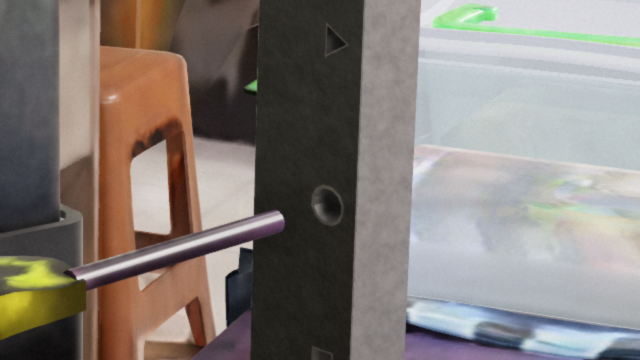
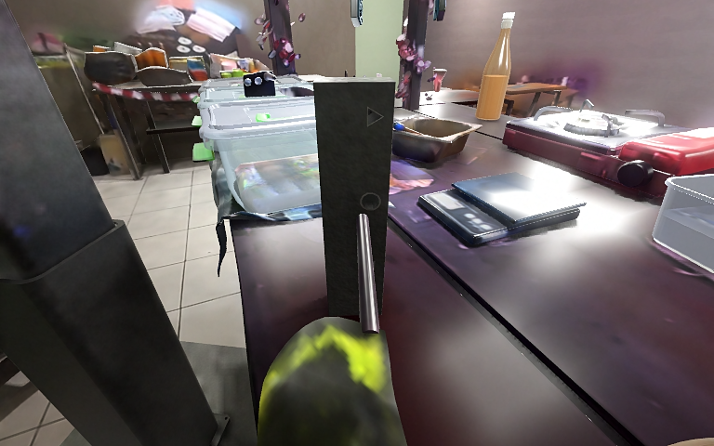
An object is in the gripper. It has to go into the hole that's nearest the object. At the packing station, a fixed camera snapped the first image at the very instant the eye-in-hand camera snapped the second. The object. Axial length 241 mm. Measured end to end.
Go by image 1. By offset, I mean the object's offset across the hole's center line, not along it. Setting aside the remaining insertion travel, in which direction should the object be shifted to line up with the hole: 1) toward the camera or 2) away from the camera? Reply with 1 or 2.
1
